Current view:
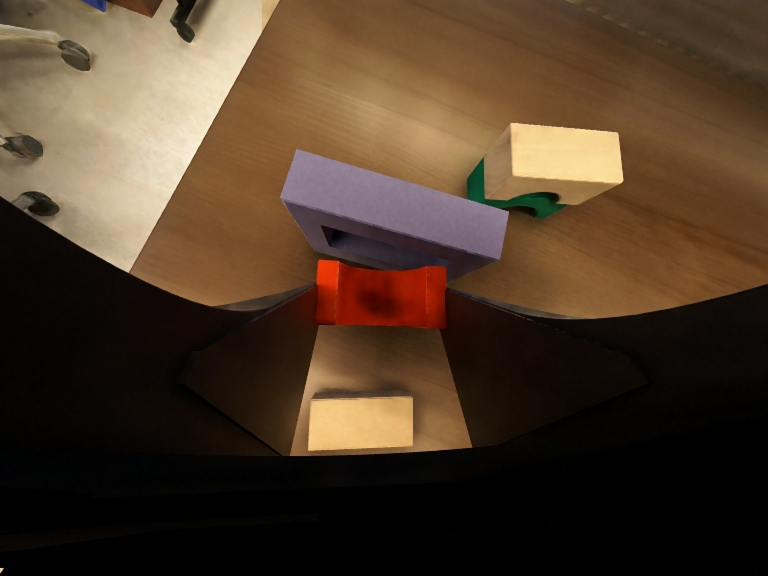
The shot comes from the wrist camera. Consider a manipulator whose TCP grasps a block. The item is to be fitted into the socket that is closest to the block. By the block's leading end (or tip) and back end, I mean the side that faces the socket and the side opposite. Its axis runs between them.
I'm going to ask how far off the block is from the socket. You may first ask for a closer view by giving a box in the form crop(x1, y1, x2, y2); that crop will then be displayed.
crop(250, 160, 480, 390)
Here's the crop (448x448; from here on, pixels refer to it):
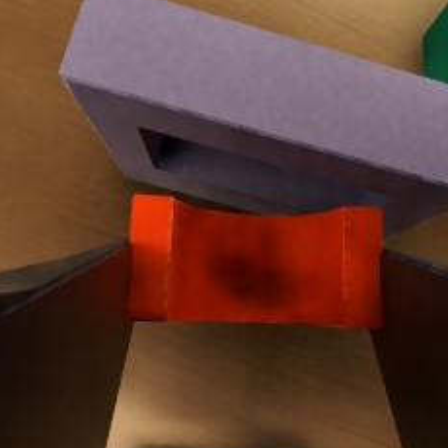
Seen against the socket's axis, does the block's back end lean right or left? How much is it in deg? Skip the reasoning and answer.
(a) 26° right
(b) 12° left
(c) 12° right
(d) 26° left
c
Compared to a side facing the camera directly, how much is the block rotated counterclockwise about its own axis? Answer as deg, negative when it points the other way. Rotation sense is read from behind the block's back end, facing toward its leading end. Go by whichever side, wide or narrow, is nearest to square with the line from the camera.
-5
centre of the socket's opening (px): [262, 181]
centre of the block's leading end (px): [255, 211]
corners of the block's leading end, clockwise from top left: [132, 191], [383, 206], [349, 226], [148, 214]
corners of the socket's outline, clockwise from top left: [136, 126], [397, 198], [357, 223], [154, 168]
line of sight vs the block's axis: 79°
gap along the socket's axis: 8.9 mm
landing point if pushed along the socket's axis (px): [263, 179]
